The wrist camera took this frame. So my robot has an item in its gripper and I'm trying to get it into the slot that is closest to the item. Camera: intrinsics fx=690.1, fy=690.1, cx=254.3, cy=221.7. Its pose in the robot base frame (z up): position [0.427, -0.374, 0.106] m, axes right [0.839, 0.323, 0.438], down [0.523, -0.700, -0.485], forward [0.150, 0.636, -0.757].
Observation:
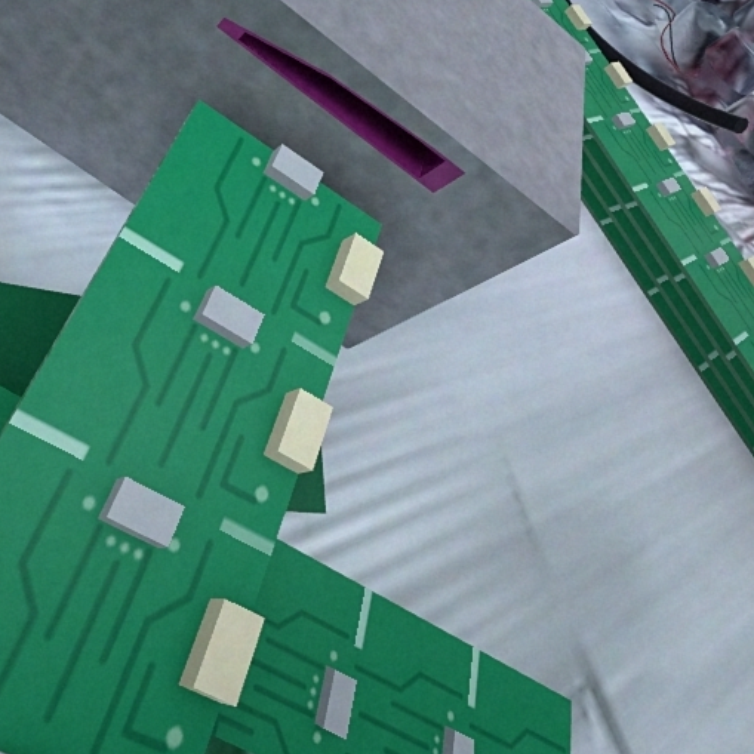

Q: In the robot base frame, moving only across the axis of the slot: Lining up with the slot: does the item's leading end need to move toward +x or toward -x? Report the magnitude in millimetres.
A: +x, 1.1 mm
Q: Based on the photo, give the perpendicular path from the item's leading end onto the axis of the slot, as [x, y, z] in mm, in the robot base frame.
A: [1.1, 0.0, 6.8]
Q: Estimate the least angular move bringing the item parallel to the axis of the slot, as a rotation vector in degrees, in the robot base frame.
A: [-7, 0, -2]
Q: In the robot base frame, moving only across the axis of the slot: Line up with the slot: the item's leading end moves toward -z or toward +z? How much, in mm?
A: +z, 6.8 mm
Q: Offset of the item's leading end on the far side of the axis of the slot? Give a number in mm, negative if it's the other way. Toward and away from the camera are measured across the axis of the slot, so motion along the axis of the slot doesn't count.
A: 6.3
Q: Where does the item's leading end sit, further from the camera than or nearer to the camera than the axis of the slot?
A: further
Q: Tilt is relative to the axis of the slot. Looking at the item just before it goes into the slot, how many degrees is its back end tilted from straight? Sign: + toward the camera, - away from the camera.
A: -7°
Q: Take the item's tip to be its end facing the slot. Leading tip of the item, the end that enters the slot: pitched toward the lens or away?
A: Toward the lens
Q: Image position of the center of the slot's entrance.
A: (343, 101)
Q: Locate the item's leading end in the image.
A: (295, 162)
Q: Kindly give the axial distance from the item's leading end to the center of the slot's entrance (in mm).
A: 7.8 mm
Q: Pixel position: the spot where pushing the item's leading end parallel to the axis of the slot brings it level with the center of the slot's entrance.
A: (311, 126)
